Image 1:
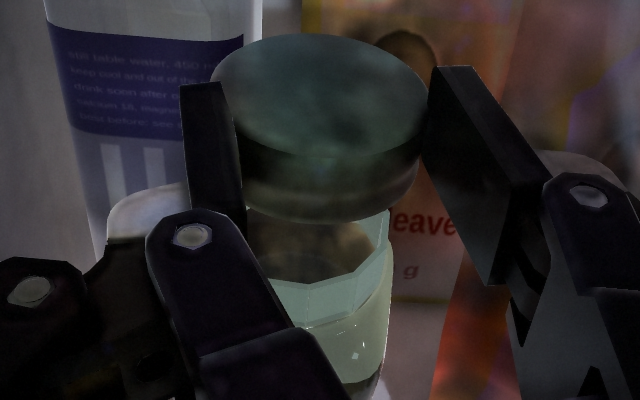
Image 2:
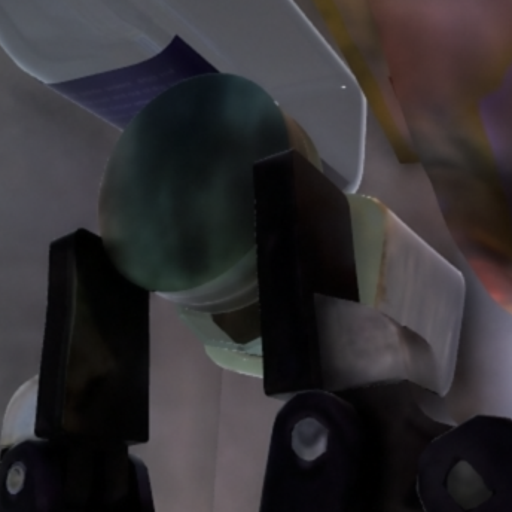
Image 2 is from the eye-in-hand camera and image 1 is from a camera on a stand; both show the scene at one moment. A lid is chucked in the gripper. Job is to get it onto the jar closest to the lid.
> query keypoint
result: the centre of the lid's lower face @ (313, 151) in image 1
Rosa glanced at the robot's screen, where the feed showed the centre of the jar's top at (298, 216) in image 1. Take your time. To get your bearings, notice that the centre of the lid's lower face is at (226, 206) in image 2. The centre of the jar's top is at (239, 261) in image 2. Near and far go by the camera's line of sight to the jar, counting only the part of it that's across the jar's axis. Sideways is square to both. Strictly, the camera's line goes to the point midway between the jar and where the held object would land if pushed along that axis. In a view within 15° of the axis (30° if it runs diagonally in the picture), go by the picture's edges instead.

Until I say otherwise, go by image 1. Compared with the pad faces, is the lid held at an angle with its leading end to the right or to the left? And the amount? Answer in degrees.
left, 3 degrees
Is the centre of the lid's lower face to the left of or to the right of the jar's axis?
right
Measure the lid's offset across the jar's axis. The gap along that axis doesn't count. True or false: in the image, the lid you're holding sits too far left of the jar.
False
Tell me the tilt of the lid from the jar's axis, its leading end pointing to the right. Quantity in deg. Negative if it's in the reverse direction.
-1
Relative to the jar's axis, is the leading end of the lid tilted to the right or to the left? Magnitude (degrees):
left, 1 degree
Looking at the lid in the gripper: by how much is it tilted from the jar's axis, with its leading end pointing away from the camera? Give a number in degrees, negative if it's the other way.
-3
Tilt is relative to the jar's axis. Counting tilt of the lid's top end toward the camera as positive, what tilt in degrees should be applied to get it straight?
3°
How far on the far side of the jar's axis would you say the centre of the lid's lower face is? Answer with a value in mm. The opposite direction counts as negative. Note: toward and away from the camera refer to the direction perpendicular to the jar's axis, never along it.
+9.3
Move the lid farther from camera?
No
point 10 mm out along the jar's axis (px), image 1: (300, 181)
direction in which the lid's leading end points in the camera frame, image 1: [-0.09, 0.75, 0.65]
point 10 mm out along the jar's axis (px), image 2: (214, 250)
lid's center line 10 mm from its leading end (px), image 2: (199, 188)
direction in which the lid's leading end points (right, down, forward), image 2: [0.49, 0.30, 0.82]
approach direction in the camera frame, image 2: [0.51, 0.25, 0.82]
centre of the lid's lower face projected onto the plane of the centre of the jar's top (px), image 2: (251, 220)
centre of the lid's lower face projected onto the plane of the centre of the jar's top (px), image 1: (310, 187)
